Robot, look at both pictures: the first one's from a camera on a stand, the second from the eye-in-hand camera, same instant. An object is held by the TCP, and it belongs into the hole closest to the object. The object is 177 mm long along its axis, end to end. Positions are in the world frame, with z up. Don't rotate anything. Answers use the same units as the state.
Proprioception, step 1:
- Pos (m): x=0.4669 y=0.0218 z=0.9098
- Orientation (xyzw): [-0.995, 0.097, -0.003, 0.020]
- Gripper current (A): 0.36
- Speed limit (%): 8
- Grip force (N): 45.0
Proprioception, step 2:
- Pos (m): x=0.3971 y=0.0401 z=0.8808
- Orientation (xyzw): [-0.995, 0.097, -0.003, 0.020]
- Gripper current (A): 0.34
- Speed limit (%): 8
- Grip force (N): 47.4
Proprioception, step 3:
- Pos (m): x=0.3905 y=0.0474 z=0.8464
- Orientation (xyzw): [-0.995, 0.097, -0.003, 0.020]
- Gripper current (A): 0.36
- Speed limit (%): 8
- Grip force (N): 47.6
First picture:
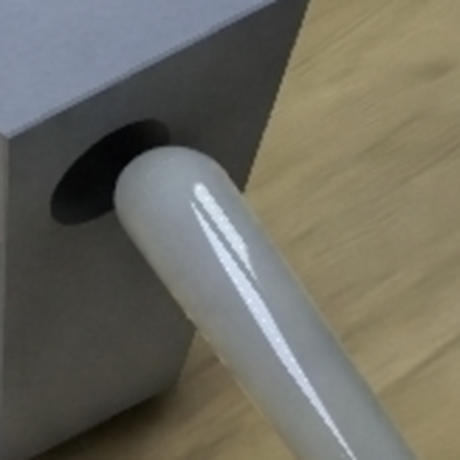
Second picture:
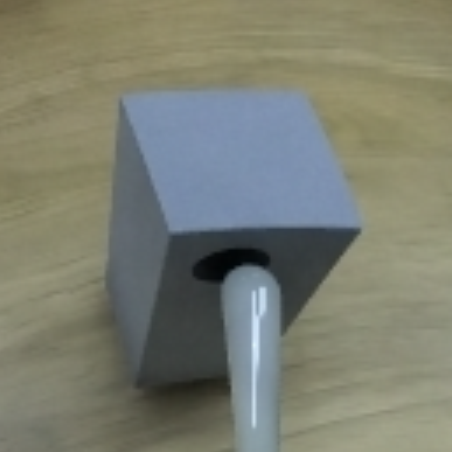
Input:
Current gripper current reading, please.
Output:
0.36 A
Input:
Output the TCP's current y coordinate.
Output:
0.0474 m
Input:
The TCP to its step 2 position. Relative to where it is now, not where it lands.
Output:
x=0.0066 y=-0.0073 z=0.0344
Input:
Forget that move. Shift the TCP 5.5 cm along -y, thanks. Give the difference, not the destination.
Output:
x=0.0000 y=-0.0550 z=0.0000
